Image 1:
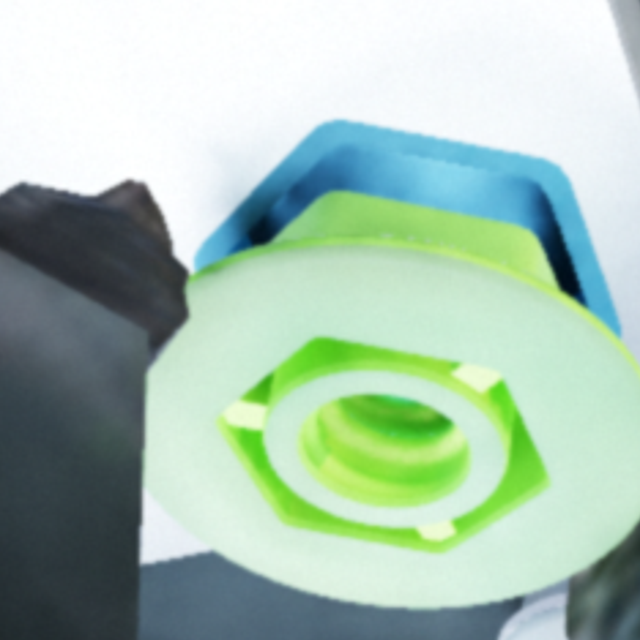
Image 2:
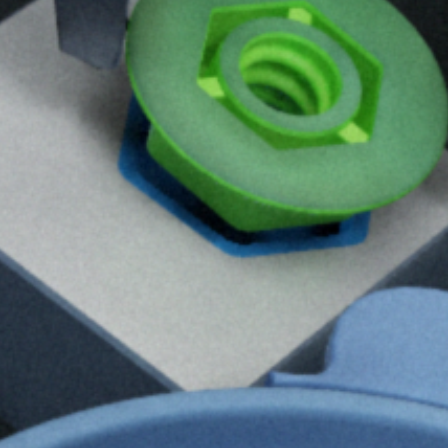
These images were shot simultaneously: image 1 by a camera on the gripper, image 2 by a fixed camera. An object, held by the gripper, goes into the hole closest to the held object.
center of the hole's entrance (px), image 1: (408, 300)
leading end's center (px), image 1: (404, 326)
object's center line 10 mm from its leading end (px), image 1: (387, 431)
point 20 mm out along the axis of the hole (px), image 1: (382, 492)
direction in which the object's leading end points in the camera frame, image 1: [0.10, -0.68, 0.73]
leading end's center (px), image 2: (257, 142)
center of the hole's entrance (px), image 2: (249, 158)
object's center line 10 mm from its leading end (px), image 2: (285, 85)
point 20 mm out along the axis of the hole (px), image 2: (299, 27)
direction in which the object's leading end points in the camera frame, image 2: [-0.26, 0.64, 0.72]
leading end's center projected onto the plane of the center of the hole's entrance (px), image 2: (250, 160)
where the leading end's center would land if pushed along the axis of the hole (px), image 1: (407, 302)

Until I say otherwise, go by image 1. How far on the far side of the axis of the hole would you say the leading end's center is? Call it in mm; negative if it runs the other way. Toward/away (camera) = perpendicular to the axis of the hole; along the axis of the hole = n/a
0

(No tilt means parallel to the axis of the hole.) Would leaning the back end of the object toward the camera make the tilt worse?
No

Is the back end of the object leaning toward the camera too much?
No

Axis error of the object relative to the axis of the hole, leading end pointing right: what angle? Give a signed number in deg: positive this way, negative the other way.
+0.9

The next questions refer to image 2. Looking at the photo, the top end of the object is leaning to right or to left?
right

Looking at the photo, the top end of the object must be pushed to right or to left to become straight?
left
